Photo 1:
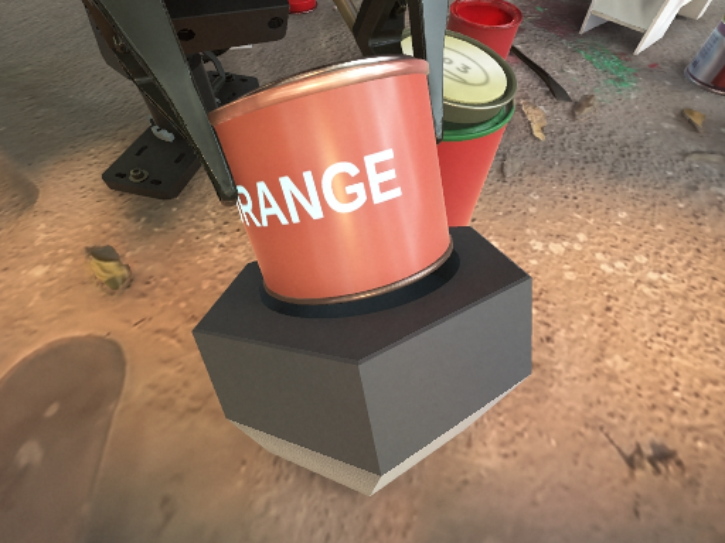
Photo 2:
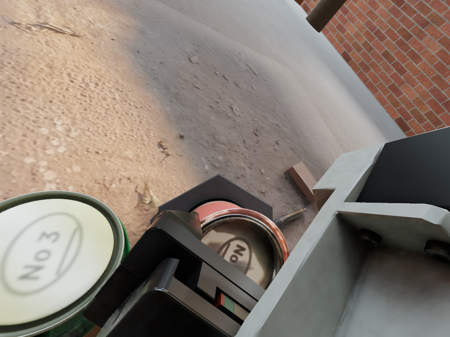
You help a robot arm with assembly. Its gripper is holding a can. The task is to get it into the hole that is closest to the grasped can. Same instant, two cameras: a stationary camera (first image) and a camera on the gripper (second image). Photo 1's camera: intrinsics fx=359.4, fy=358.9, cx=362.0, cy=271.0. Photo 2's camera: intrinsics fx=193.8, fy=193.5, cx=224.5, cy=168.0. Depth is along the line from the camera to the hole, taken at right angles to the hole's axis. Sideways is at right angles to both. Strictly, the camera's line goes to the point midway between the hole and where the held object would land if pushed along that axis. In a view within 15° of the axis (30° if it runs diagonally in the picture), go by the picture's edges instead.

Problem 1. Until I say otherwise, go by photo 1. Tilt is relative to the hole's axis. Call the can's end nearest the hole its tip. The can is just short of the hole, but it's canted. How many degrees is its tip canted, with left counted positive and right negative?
-3°
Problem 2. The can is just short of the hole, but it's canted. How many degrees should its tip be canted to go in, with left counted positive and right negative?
+3°
